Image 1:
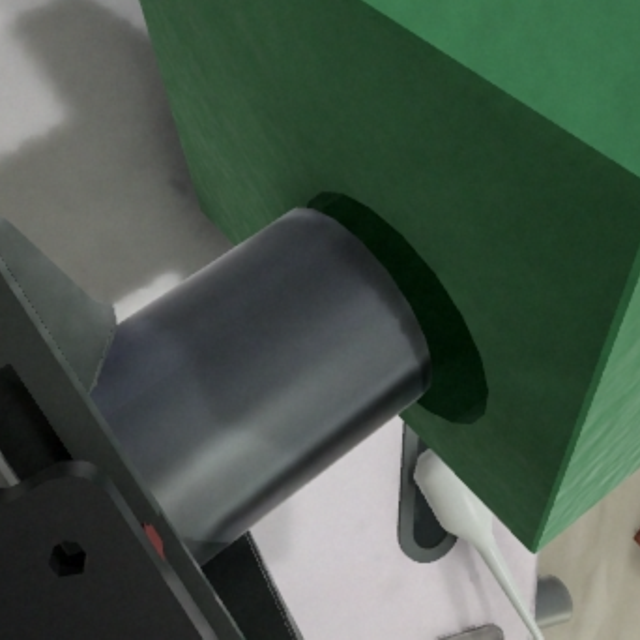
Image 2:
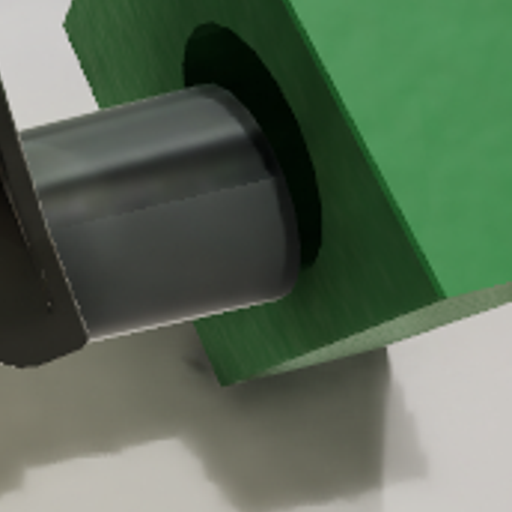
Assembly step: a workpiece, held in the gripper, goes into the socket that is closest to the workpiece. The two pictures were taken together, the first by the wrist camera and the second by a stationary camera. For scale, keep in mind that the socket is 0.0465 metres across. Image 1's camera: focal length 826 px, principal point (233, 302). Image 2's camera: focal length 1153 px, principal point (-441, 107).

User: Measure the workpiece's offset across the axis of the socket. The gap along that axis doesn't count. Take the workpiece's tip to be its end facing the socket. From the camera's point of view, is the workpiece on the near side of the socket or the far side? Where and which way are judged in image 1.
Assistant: The far side.

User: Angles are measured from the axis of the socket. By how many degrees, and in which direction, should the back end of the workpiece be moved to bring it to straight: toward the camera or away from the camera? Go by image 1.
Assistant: 2.5°, away from the camera

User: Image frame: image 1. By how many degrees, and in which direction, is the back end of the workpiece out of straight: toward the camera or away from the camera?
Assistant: 2.5°, toward the camera

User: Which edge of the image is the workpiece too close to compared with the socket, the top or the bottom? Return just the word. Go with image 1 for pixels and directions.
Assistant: top

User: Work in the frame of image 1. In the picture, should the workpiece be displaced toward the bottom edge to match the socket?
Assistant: Yes
